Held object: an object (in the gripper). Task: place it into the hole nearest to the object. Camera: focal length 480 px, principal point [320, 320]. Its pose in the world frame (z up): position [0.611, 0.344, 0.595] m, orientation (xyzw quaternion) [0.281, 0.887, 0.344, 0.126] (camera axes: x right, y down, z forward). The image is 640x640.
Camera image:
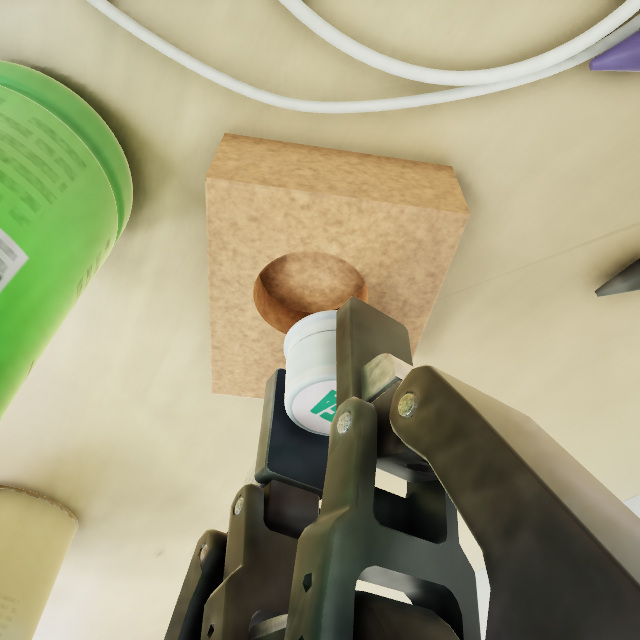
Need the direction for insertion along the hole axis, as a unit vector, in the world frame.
[0.00, 0.00, -1.00]

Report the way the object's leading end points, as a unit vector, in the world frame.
[0.01, -0.02, -1.00]

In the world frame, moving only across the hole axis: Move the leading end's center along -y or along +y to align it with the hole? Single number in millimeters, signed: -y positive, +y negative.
10.4

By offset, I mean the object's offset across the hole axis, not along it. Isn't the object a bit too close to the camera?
No

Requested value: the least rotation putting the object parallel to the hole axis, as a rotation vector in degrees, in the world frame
[1, 1, 0]
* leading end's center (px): [335, 347]
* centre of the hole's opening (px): [310, 298]
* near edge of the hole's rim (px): [311, 250]
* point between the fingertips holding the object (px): [332, 353]
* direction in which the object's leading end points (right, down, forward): [0.01, -0.69, 0.73]

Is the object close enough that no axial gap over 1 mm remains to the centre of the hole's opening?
no
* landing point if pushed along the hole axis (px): [335, 314]
